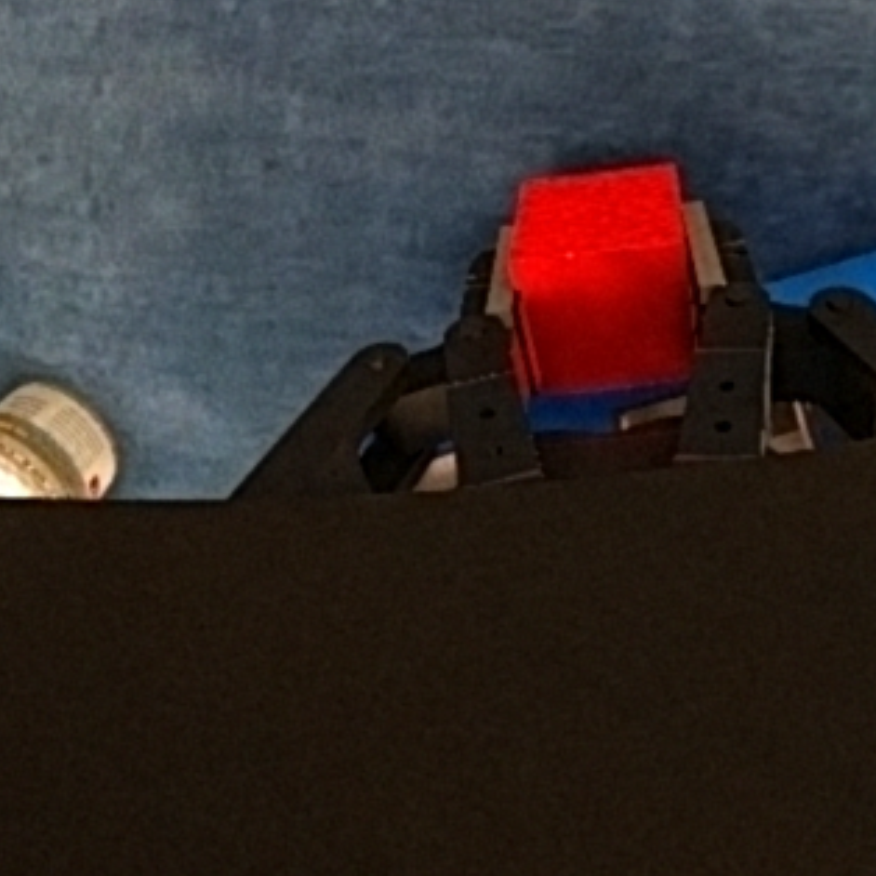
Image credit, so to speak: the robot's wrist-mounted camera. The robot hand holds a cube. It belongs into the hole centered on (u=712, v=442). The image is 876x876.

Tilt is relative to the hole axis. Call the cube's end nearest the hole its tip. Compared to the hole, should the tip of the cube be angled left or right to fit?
Right.
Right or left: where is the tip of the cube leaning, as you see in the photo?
left
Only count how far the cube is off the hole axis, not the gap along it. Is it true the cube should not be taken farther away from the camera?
Yes
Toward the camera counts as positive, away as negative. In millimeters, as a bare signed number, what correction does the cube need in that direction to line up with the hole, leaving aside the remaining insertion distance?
27
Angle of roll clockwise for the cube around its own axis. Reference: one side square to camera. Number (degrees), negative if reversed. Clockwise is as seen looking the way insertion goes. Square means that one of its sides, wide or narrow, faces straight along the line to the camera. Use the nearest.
5
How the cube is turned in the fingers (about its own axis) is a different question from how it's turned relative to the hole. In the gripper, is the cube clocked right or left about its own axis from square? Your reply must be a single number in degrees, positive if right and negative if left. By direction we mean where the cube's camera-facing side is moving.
-2
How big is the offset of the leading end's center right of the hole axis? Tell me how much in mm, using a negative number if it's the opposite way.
-13
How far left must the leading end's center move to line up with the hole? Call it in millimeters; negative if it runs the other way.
-13
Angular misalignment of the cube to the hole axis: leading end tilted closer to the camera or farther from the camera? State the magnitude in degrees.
farther, 8 deg
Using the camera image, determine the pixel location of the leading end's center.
(617, 340)
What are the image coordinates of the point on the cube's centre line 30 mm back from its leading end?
(600, 228)
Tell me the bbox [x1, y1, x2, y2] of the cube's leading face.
[538, 290, 698, 396]
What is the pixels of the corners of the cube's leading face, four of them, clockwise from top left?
(548, 305), (687, 290), (698, 380), (538, 396)
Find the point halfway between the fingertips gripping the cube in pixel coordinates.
(607, 262)
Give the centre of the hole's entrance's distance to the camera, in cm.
19.1 cm
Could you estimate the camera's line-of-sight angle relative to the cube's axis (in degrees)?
53 deg
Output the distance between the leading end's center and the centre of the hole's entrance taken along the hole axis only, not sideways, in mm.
17 mm
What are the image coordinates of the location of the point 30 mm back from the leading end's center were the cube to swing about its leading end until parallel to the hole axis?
(576, 226)
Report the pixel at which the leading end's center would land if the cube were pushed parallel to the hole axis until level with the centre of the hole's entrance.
(638, 397)
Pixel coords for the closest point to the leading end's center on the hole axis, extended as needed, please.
(692, 380)
